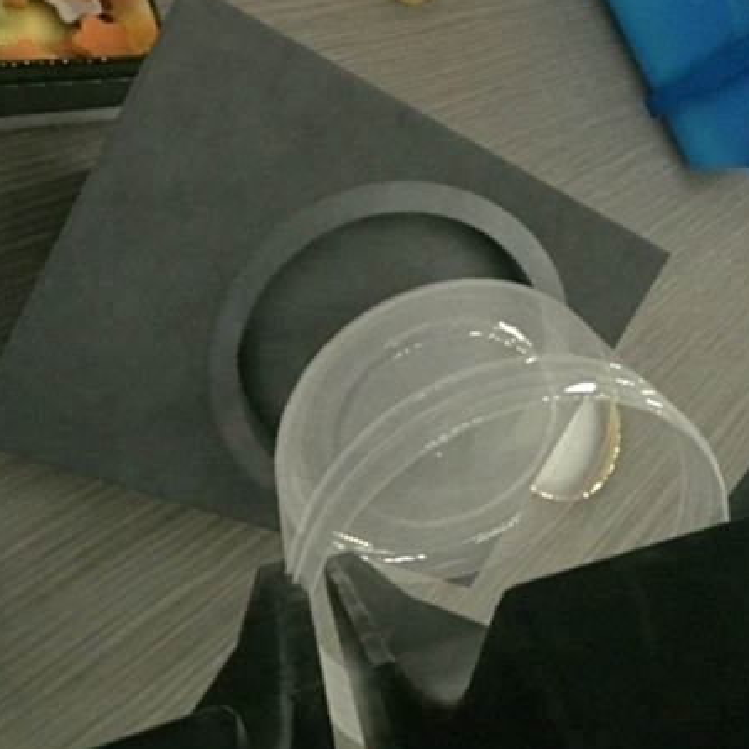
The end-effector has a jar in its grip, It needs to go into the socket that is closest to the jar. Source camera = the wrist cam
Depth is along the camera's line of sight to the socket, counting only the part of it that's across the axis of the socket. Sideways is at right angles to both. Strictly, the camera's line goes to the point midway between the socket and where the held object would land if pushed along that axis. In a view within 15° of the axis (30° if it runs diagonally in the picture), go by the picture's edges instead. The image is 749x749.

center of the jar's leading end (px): [447, 424]
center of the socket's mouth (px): [399, 362]
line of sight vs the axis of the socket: 29°
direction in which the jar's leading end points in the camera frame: [-0.29, -0.34, 0.89]
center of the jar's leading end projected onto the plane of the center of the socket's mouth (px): [425, 383]
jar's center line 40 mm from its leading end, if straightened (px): [502, 533]

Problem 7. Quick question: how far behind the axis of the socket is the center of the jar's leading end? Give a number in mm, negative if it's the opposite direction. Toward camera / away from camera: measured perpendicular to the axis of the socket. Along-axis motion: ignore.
9

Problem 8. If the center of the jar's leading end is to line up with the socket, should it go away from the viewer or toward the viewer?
toward

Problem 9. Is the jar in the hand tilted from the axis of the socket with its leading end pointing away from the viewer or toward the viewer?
toward

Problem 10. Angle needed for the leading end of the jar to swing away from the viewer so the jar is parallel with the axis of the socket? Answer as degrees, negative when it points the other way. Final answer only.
5
